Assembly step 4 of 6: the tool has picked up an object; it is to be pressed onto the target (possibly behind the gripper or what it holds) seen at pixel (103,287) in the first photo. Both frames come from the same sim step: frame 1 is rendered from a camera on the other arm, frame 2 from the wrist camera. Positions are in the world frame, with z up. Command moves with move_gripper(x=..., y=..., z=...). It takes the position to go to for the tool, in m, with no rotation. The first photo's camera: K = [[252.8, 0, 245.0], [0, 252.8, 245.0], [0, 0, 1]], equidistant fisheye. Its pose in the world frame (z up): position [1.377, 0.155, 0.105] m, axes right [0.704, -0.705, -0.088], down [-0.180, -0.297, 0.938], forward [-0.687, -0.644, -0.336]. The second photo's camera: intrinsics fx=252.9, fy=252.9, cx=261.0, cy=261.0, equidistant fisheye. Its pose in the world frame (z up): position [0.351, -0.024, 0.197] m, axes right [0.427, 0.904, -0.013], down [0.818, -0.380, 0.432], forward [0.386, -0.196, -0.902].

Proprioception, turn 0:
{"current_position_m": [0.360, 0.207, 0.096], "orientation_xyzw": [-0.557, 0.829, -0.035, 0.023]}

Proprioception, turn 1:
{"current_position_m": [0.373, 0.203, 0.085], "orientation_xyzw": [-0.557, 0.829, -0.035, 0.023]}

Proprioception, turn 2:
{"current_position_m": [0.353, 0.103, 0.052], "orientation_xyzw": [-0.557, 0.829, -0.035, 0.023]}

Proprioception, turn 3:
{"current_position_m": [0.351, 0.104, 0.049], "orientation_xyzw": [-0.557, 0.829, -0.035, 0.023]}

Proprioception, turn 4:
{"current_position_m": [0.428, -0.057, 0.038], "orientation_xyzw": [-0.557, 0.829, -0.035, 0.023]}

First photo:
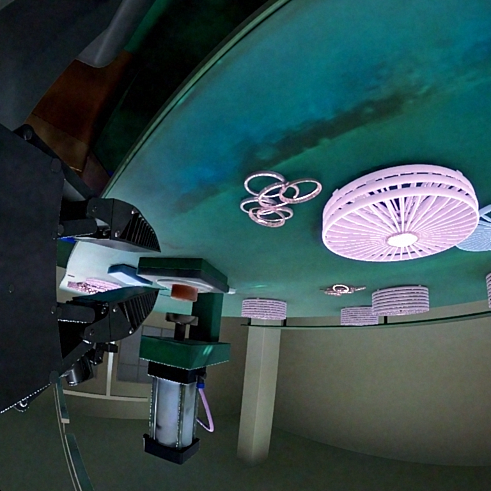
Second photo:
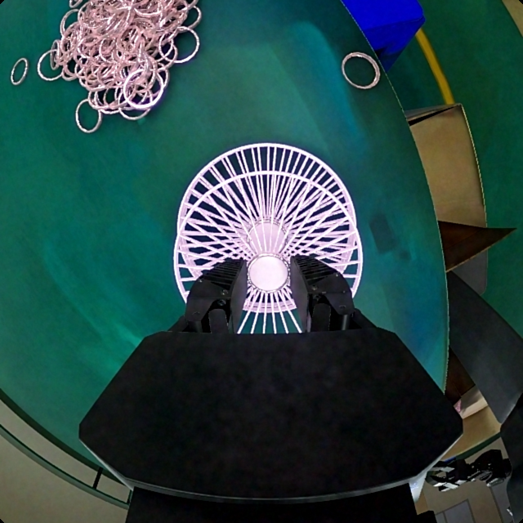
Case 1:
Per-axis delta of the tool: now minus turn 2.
[0.075, -0.160, -0.014]
